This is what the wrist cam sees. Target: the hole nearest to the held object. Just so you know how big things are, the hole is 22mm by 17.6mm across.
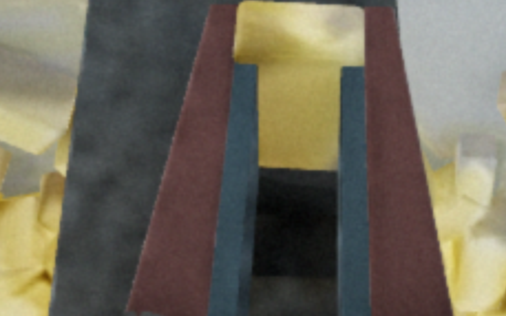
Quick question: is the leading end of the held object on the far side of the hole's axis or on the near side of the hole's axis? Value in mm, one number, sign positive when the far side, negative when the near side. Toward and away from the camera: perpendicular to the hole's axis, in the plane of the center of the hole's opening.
9.3
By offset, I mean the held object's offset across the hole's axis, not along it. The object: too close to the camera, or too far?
Too far
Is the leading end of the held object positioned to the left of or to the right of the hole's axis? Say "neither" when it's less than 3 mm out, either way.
neither
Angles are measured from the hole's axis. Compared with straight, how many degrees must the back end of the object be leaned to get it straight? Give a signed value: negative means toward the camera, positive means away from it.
-14°
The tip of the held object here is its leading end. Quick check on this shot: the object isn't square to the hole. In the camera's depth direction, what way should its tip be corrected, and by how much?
Away from the camera, 14°
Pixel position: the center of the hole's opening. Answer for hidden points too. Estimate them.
(289, 221)
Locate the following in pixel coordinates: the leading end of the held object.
(294, 140)
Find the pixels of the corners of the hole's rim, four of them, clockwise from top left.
(213, 167), (365, 170), (371, 278), (209, 274)
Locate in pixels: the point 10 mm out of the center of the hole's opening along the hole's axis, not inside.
(292, 180)
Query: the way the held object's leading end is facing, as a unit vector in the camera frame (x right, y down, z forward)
[-0.01, 0.86, 0.51]
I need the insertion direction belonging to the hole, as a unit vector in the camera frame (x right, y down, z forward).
[0.01, 0.72, 0.70]
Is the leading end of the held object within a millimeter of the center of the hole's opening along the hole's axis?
no
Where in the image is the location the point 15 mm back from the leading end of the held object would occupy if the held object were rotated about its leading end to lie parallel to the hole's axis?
(298, 73)
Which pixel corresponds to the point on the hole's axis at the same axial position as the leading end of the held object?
(291, 195)
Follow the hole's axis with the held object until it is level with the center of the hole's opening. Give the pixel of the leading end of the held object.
(293, 166)
